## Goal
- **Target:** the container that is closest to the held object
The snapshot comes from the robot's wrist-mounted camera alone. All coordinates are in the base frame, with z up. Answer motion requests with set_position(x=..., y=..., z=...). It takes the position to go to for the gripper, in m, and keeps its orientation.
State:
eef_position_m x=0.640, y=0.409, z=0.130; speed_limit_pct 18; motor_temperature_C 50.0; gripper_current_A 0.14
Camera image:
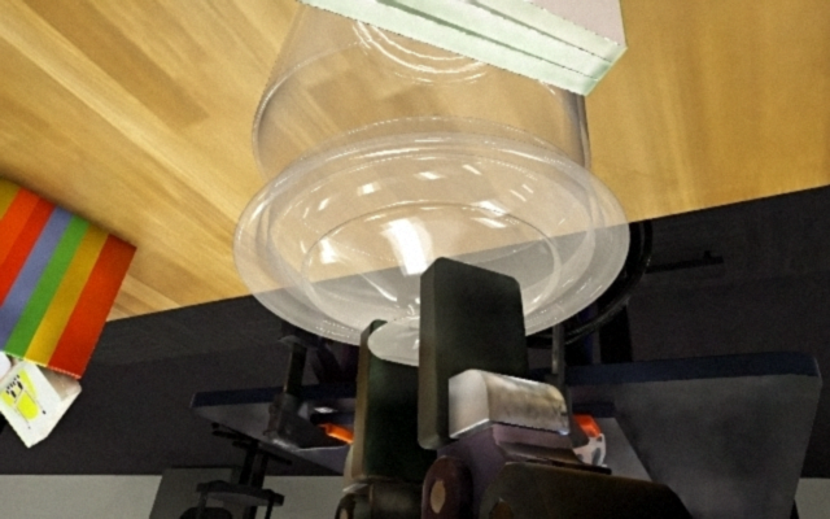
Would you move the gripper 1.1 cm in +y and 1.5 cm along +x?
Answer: set_position(x=0.655, y=0.420, z=0.130)
